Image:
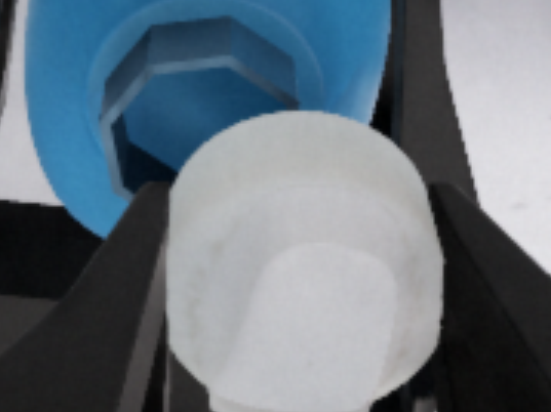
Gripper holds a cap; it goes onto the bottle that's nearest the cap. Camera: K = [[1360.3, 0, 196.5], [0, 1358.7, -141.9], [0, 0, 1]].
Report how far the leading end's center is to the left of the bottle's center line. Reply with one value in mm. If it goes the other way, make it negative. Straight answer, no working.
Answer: -11.3

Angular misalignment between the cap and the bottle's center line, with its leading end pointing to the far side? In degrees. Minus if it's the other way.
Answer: -1

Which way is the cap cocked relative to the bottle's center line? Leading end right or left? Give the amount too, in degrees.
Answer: 0°

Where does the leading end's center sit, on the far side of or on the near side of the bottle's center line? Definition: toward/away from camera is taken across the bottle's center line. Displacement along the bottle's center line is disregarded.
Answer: Far side

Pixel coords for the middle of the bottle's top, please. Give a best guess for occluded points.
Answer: [202, 146]

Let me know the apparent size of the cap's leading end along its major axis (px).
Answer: 264 px

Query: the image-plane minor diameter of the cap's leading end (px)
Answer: 217 px

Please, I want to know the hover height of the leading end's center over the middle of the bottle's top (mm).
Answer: 9.1 mm

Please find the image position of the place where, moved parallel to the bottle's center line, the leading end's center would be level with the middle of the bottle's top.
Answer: [294, 179]
